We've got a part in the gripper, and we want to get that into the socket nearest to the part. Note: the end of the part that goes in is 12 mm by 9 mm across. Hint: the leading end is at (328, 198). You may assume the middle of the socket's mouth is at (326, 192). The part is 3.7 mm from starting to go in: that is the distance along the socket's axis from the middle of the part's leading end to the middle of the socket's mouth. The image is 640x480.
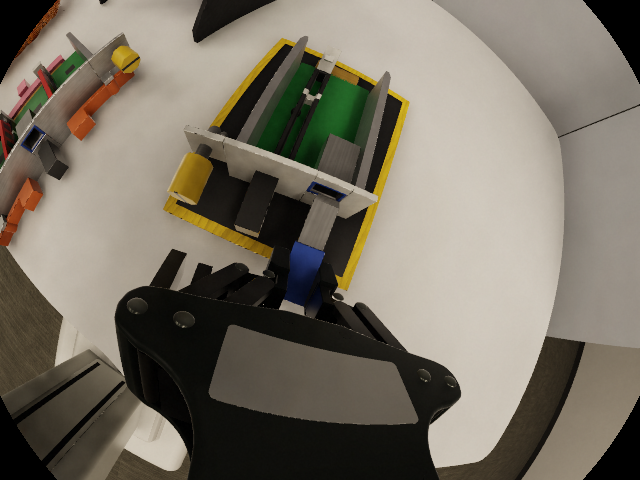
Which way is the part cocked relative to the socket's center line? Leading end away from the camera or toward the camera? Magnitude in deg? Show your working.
If it were straight, the part would be seen about 69° from end-on
It's seen about 81° from end-on
Its back end leans 81 - 69 = 12° away from the camera, so its leading end points toward the camera
Answer: Toward, 12°
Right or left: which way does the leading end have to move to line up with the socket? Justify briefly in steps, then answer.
Leading end at (328, 198), socket at (326, 192)
Gap along the axis ≈ 3.7 mm
Pushed straight in, it lands at (330, 191)
Its miss has a component of 3.8 px right
Scale that way ≈ 2.15 px/mm
Offset = 3.8 / 2.15 = 1.8 mm
Answer: Left
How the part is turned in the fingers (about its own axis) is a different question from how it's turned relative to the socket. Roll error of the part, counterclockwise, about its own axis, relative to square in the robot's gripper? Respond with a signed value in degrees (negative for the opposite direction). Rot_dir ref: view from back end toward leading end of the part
8
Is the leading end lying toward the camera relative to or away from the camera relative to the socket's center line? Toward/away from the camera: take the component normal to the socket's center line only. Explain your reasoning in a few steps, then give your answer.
Leading end at (328, 198), socket at (326, 192)
Gap along the axis ≈ 3.7 mm
Pushed straight in, it lands at (330, 191)
Its miss has a component of 2.4 px toward the camera
Scale that way ≈ 0.83 px/mm
Offset = 2.4 / 0.83 = 2.9 mm
Answer: Toward
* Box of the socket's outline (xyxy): [310, 183, 342, 201]
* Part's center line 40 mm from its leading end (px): (296, 280)
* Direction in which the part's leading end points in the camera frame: [0.36, -0.93, -0.01]
